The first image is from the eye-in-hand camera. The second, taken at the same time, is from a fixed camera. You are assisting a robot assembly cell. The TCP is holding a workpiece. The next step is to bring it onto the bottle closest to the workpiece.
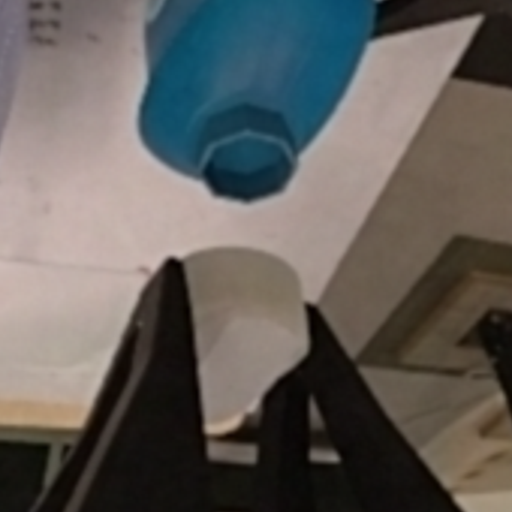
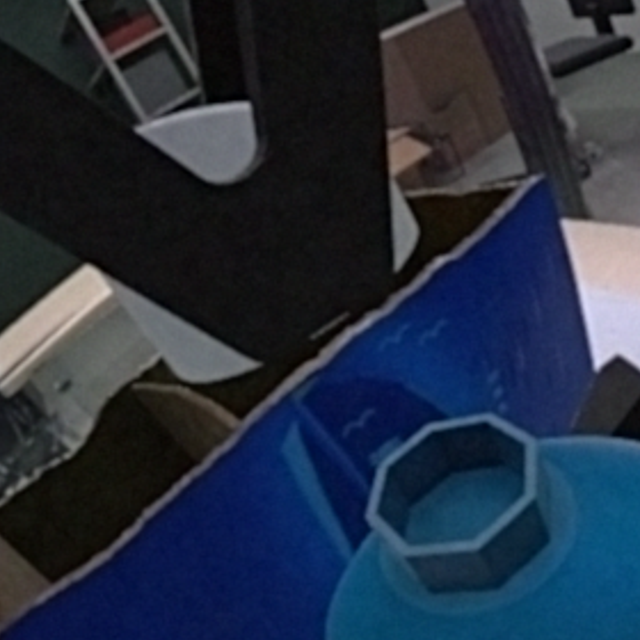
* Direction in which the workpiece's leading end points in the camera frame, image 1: [0.00, -0.69, 0.72]
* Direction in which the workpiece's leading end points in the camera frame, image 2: [0.46, 0.74, 0.48]
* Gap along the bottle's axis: 35 mm
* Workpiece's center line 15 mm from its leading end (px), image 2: (220, 176)
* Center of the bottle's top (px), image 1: (247, 169)
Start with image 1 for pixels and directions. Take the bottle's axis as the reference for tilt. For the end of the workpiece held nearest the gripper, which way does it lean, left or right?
left
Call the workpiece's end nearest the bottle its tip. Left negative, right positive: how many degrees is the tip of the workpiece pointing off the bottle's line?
2.8°
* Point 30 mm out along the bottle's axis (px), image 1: (257, 263)
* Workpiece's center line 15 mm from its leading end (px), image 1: (230, 350)
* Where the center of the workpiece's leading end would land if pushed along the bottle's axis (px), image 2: (406, 487)
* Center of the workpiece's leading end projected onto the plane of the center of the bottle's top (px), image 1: (223, 179)
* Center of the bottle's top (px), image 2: (450, 479)
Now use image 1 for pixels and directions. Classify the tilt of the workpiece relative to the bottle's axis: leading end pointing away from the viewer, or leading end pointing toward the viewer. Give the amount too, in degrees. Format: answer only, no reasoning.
1.1° away
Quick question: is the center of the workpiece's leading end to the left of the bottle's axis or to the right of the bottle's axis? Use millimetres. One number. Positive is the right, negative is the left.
-6
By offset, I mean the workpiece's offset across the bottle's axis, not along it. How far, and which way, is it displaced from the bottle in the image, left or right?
6 mm left
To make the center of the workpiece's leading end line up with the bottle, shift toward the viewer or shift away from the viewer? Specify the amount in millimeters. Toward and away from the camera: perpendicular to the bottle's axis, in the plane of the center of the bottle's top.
3 mm toward
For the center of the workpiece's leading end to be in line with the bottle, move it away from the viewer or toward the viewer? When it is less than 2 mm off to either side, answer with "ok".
Toward
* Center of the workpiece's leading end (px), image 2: (289, 289)
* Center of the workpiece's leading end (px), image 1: (230, 291)
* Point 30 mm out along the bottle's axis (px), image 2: (362, 308)
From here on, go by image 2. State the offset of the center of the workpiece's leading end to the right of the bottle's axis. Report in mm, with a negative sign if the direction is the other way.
-6
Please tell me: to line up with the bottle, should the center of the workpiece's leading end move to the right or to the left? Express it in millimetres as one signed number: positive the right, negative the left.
6
